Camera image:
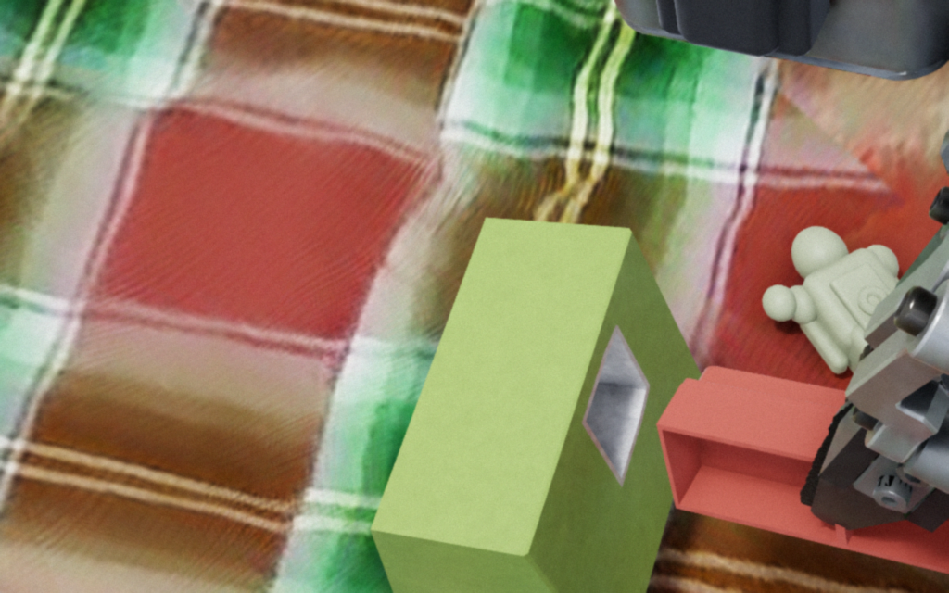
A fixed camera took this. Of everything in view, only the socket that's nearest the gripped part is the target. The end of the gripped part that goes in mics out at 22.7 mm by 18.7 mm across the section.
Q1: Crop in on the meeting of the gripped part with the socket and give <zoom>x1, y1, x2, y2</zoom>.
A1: <zoom>540, 230, 890, 580</zoom>
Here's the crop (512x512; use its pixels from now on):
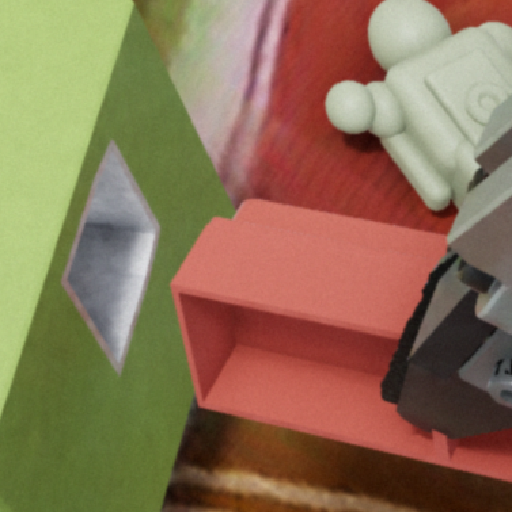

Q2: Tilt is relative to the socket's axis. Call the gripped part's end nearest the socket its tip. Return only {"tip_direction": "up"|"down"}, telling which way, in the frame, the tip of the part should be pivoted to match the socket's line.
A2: {"tip_direction": "down"}

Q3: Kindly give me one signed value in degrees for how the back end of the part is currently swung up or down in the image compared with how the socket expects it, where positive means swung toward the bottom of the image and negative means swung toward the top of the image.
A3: +4°

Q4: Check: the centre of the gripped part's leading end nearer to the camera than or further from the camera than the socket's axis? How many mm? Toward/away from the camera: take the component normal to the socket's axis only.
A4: nearer, 2 mm

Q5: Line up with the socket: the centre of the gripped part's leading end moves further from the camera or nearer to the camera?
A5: further

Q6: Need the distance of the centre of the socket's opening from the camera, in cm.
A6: 33.7 cm

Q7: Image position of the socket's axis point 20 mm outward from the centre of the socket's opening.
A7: [257, 274]

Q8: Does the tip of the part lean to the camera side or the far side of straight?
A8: It leans to the far side, by 4°.

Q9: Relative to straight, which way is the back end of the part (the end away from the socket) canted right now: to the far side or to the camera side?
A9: Camera side

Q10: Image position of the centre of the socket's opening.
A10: [114, 256]

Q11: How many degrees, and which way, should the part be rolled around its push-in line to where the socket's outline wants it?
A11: 17° counterclockwise.

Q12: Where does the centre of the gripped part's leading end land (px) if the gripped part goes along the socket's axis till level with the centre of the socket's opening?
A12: [105, 282]

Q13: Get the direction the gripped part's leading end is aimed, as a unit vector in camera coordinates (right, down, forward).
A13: [-0.85, -0.16, 0.51]

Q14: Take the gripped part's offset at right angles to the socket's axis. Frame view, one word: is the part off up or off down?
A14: down

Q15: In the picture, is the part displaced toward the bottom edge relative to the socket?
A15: Yes

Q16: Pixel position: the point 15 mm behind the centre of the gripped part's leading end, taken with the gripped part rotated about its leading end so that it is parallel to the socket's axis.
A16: [325, 311]

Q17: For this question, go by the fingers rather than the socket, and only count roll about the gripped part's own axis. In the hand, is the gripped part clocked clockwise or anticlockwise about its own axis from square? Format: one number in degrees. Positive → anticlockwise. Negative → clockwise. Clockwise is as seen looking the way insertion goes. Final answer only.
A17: -11

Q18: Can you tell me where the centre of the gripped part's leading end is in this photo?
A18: [214, 296]

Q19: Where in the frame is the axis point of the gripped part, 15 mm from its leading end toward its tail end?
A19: [321, 320]
